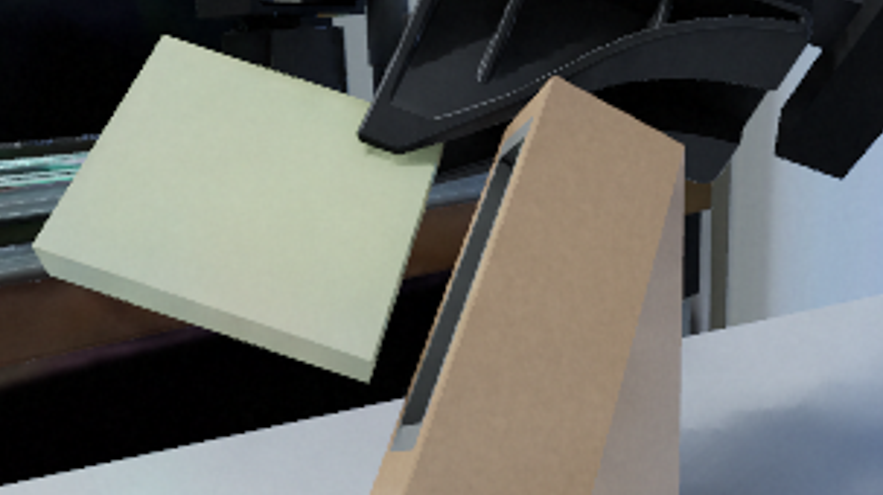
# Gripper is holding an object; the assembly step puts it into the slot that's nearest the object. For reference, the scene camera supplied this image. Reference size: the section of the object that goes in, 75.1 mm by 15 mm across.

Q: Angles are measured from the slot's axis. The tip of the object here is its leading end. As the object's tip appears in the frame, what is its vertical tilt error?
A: Tip tilted up

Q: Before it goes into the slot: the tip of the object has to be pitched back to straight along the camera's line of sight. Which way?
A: Away from the lens

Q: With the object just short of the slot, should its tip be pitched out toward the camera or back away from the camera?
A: Back away from the camera

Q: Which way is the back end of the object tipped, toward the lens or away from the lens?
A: Away from the lens

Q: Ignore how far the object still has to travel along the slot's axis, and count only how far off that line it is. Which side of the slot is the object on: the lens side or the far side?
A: the far side
